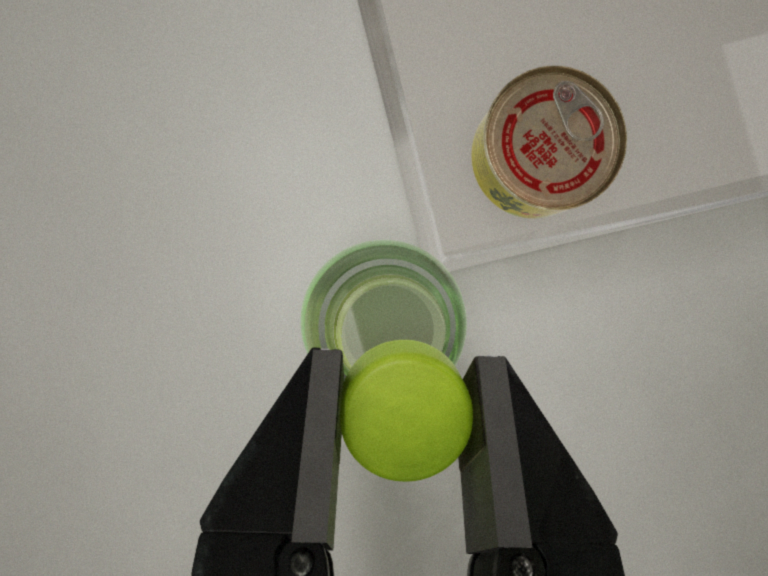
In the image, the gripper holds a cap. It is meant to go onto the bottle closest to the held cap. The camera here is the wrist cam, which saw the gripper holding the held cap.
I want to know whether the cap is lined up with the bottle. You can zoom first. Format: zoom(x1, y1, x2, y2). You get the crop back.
zoom(290, 226, 640, 576)
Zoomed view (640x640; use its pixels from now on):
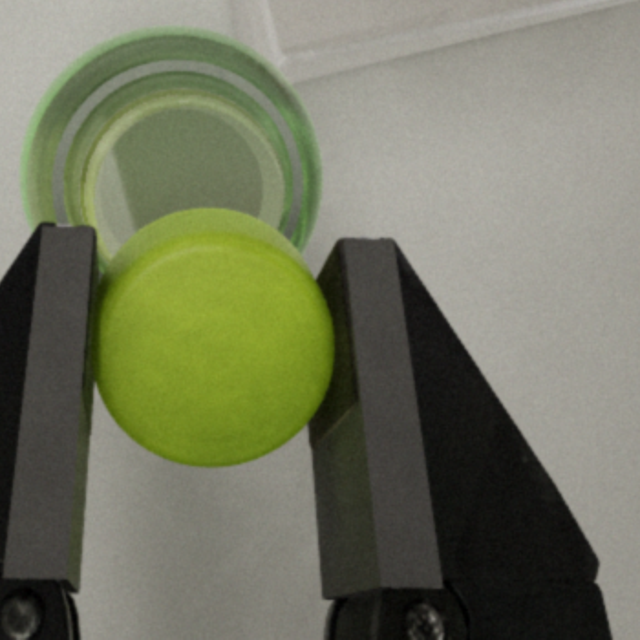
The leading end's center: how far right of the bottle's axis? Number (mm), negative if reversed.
2.2
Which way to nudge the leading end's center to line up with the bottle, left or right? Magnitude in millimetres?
Left, 2.2 mm
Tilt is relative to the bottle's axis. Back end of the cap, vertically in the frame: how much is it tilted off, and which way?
7.7°, down
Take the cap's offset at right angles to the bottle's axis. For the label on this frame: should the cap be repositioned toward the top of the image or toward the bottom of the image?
Top
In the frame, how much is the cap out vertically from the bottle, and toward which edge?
15.3 mm, toward the bottom edge
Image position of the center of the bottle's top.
[188, 201]
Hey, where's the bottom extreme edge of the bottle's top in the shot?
[188, 296]
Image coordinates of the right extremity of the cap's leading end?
[319, 317]
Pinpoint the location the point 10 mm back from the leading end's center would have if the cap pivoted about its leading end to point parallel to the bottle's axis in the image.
[213, 337]
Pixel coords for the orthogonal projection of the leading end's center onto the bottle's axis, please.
[190, 202]
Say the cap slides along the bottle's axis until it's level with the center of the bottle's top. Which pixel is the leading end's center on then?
[205, 313]
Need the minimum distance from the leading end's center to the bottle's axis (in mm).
15.4 mm
